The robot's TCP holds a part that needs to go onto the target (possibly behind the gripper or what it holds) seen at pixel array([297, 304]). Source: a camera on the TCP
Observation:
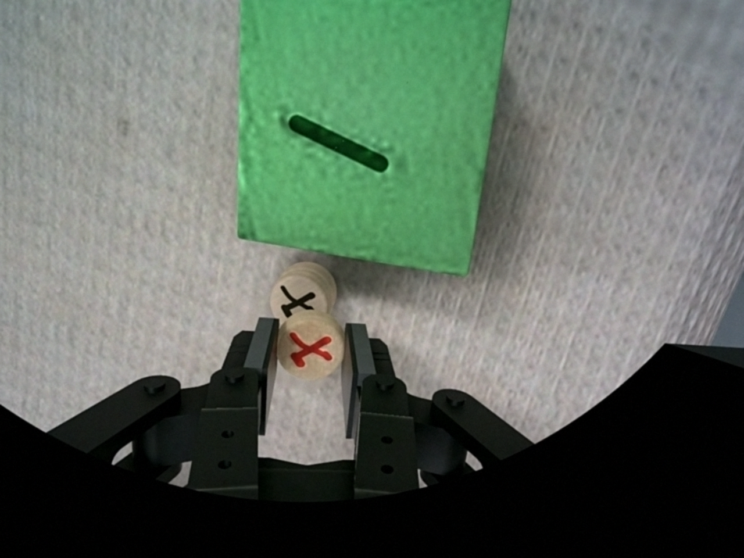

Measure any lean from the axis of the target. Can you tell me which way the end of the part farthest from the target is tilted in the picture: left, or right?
Right
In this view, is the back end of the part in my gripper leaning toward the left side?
No
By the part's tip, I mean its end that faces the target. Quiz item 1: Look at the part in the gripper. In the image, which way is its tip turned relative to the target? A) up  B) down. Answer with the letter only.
A
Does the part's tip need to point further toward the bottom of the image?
Yes
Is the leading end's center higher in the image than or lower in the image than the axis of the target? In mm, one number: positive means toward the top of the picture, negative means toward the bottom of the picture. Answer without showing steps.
-7.9
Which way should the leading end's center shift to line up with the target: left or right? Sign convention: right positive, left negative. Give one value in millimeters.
-9.3
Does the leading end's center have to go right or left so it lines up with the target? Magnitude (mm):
9.3 mm left
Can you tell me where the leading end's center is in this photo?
(311, 338)
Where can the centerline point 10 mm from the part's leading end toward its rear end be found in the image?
(310, 351)
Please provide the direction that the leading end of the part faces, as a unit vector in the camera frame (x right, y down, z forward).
[-0.09, -0.33, 0.94]
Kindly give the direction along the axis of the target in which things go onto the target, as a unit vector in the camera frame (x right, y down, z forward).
[0.18, -0.26, 0.95]
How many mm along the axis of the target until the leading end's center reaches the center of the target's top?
13.8 mm
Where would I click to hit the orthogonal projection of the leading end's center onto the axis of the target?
(285, 316)
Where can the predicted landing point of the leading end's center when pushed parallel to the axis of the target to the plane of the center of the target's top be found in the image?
(321, 325)
